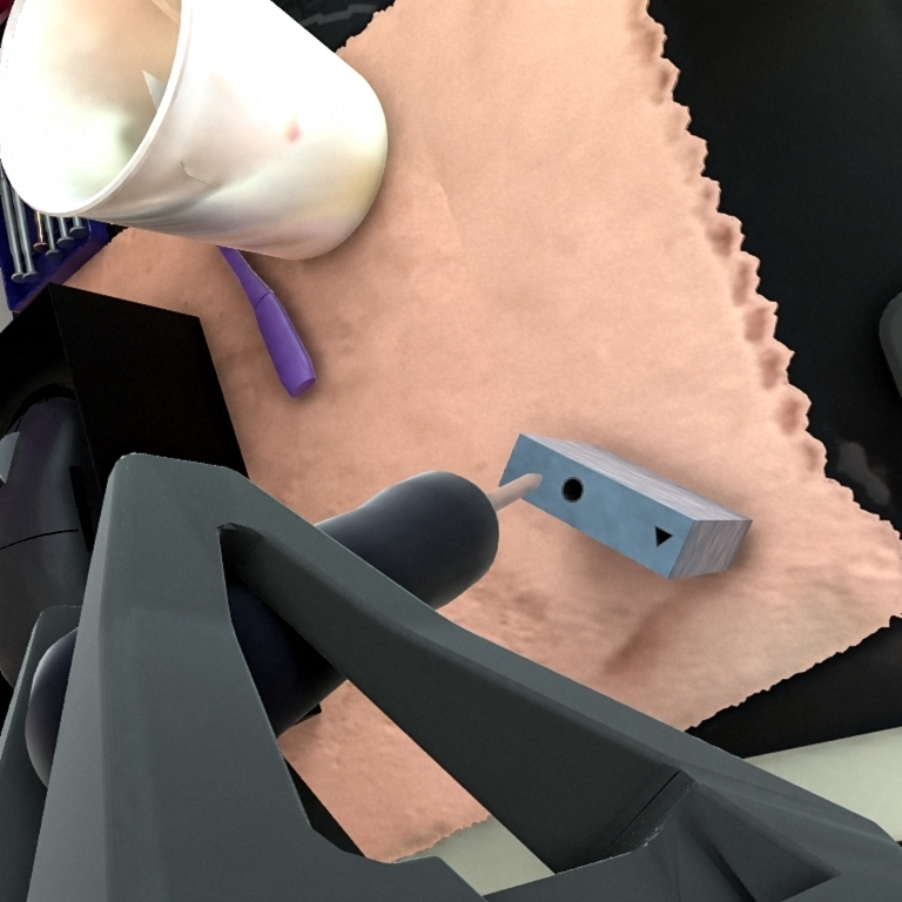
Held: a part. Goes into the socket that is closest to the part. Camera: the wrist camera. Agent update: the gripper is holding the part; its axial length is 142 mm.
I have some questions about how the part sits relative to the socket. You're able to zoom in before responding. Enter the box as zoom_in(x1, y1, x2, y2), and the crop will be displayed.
zoom_in(470, 390, 630, 550)
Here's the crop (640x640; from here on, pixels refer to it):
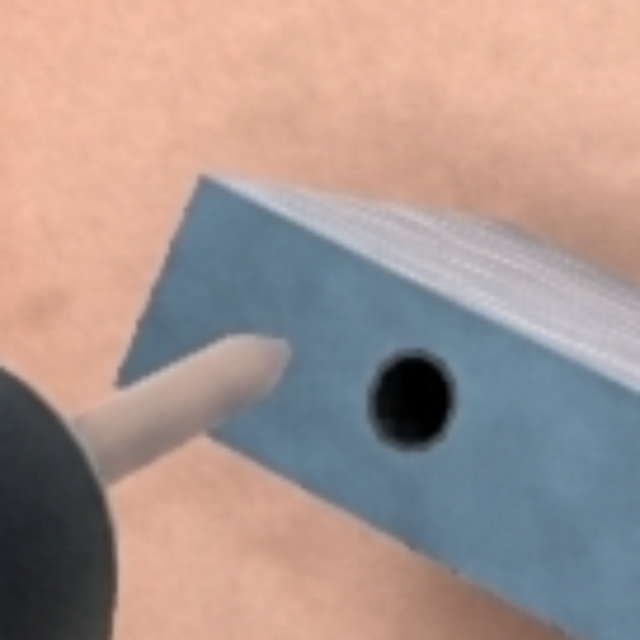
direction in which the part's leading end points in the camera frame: [0.38, -0.14, 0.92]
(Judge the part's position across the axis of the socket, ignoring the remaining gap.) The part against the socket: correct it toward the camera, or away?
toward the camera
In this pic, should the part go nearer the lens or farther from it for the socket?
Nearer
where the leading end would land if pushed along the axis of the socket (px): [387, 357]
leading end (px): [281, 348]
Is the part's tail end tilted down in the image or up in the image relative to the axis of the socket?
down
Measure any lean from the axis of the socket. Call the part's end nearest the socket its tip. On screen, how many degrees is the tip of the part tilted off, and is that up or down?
11°, up
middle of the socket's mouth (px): [412, 401]
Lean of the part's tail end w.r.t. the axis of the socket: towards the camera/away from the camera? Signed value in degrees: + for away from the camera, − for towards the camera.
-13
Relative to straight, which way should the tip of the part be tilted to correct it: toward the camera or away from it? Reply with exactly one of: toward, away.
toward
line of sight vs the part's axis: 19°
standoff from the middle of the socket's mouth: 13.5 mm
